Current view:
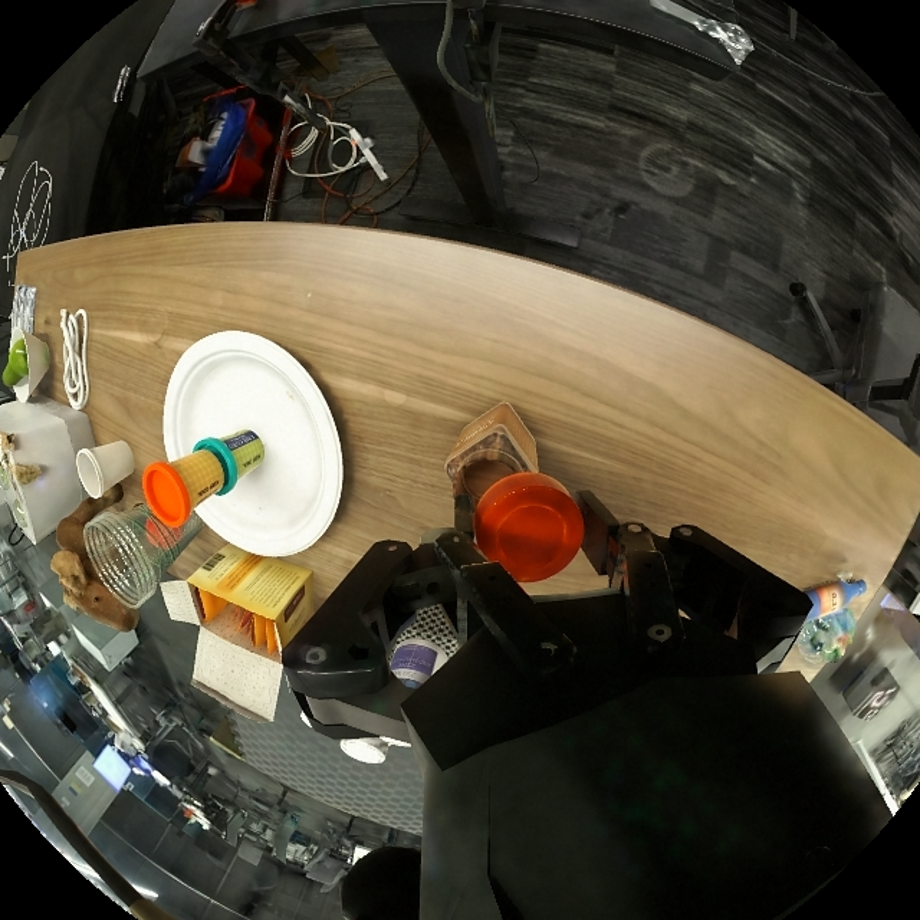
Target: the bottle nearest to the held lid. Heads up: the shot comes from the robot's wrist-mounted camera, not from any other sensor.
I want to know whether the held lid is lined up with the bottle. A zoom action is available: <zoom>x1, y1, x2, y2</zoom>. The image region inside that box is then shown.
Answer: <zoom>420, 420, 640, 640</zoom>
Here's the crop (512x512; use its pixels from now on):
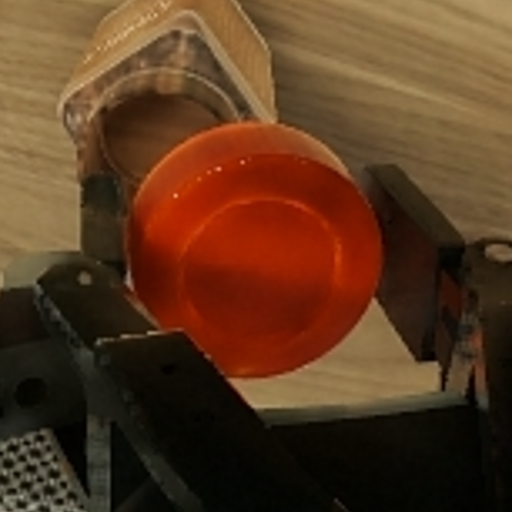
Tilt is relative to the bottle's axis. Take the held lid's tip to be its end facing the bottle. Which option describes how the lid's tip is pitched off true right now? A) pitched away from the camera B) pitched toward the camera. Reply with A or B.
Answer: A
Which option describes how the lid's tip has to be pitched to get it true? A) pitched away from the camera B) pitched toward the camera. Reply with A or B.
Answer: B
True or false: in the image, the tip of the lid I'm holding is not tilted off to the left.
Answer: False
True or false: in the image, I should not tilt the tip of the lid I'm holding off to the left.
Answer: True
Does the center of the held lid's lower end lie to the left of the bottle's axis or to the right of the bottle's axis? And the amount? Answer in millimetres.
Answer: right, 18.6 mm
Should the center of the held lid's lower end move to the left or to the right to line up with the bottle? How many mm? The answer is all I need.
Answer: left, 18.6 mm
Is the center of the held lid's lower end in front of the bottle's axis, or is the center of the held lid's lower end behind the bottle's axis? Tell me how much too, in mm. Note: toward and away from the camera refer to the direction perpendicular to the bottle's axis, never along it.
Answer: in front, 2.5 mm
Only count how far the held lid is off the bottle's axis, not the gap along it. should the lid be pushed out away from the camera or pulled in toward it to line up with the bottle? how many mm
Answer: pushed out away from the camera, 2.5 mm
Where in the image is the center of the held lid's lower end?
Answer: (245, 235)
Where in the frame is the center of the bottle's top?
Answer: (159, 167)
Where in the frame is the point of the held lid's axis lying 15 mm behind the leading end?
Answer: (260, 272)
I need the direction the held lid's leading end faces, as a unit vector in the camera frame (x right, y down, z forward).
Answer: [-0.02, -0.27, 0.96]
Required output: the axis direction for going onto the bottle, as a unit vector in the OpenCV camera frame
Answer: [0.15, -0.33, 0.93]
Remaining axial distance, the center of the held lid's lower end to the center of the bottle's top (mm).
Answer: 32.8 mm
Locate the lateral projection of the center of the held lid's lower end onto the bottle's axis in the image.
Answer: (144, 237)
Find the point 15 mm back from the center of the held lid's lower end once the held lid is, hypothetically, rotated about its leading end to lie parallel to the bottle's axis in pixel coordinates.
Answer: (245, 276)
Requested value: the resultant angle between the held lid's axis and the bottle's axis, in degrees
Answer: 10°
